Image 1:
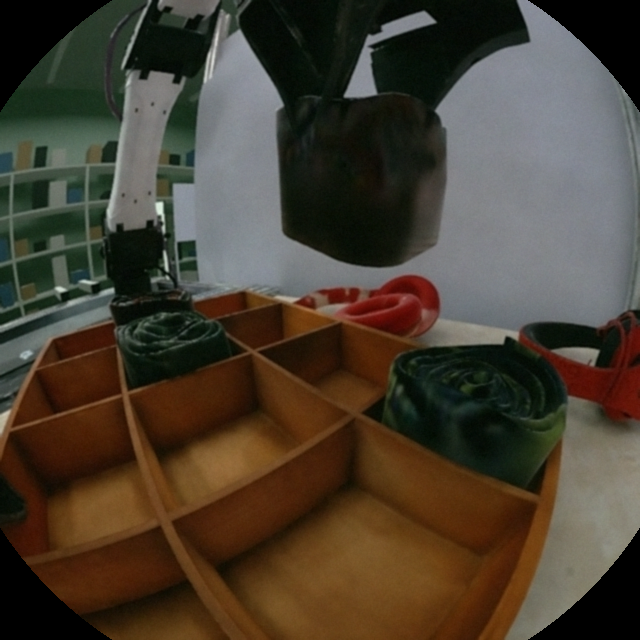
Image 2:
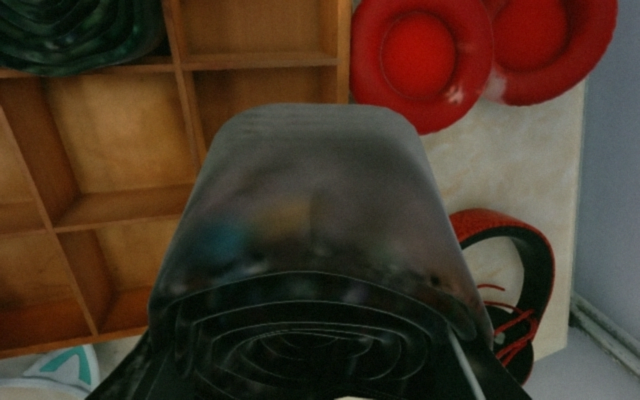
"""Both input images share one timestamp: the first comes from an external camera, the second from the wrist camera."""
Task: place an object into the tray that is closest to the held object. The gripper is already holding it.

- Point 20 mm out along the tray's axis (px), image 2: [273, 152]
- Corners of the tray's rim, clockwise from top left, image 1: [255, 351], [342, 321], [432, 351], [353, 411]
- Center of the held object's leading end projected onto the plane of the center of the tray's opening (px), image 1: [356, 347]

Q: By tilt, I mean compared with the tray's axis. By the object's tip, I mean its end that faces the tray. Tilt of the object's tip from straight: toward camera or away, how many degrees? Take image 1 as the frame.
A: Away, 20°

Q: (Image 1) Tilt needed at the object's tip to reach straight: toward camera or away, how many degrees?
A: Toward, 20°

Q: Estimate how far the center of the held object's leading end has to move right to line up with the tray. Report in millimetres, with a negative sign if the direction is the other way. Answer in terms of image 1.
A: -7

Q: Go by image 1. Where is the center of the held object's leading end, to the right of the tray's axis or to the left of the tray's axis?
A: Right
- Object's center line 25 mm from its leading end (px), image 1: [364, 188]
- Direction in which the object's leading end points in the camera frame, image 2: [0.00, -0.69, 0.72]

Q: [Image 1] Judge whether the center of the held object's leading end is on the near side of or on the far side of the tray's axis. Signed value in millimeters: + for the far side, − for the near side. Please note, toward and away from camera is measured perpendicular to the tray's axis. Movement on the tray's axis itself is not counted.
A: 9

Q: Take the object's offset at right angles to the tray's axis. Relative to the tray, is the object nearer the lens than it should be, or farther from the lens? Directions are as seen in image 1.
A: Farther
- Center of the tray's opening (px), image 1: [346, 352]
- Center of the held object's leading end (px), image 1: [360, 229]
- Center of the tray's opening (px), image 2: [269, 141]
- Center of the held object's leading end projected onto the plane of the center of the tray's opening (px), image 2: [287, 139]

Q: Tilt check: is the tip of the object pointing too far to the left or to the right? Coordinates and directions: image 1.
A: left

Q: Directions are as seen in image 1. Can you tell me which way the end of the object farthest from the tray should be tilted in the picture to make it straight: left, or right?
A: Left
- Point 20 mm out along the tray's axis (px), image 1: [347, 322]
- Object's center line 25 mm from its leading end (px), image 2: [315, 242]
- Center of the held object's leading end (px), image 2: [315, 194]

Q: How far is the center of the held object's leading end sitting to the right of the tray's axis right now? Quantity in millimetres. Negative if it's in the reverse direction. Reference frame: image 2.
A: 10

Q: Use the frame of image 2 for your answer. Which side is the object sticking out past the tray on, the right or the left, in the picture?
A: right
